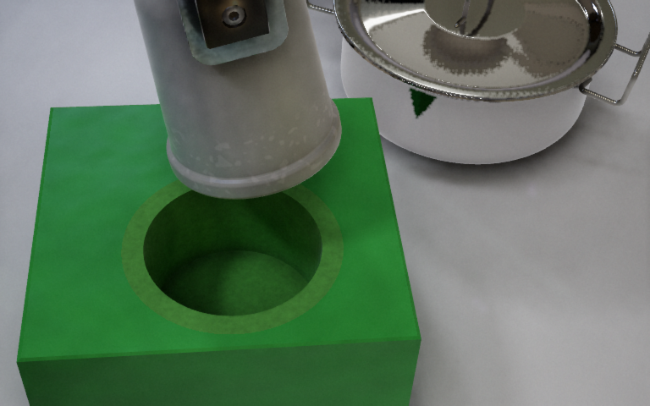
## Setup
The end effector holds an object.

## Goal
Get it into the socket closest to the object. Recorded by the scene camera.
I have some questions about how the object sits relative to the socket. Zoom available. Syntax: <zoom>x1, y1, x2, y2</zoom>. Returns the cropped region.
<zoom>80, 20, 440, 380</zoom>
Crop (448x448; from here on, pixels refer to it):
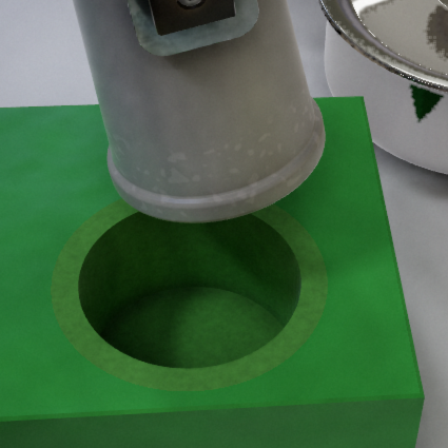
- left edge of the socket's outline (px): (78, 282)
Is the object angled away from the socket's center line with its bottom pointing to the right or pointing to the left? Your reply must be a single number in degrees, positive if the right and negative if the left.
11
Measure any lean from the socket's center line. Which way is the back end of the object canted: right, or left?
It's canted left.
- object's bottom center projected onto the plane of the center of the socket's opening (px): (219, 217)
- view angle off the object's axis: 54°
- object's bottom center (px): (218, 154)
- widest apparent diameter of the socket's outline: 223 px
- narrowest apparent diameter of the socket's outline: 166 px
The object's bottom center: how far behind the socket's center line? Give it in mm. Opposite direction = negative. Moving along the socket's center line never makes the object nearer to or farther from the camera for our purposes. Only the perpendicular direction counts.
18.2
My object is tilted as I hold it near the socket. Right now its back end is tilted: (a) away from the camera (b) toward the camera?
a
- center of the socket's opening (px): (190, 279)
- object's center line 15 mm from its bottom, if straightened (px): (218, 99)
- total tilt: 13°
